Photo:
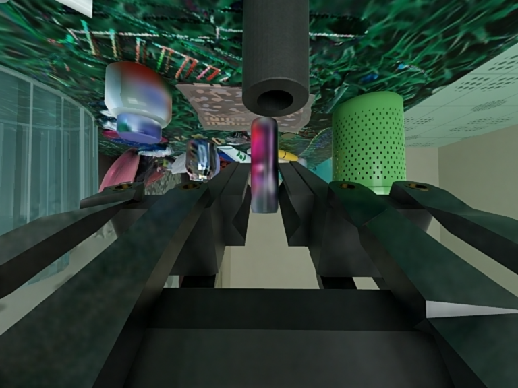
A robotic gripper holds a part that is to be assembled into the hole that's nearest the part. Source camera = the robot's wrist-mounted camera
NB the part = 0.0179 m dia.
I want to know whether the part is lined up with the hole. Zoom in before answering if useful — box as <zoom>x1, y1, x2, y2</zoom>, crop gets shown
<zoom>150, 80, 340, 270</zoom>
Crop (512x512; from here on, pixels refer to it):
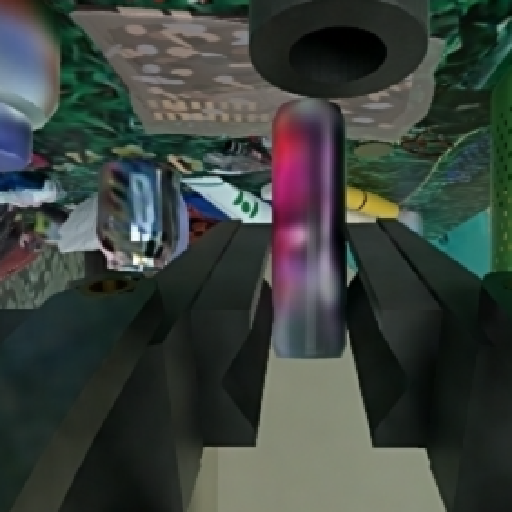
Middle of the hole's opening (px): (337, 57)
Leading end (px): (308, 113)
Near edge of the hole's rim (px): (339, 26)
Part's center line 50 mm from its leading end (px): (309, 318)
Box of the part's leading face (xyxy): [274, 96, 343, 128]
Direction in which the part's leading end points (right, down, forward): [0.00, -1.00, 0.04]
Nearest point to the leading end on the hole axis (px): (337, 94)
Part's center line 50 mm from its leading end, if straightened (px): (307, 318)
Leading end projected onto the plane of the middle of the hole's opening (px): (309, 80)
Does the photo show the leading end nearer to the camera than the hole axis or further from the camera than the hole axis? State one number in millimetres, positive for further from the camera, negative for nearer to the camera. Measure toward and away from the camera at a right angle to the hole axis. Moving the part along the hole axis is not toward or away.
9.5
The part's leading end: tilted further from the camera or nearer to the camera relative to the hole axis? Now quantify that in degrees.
0 deg
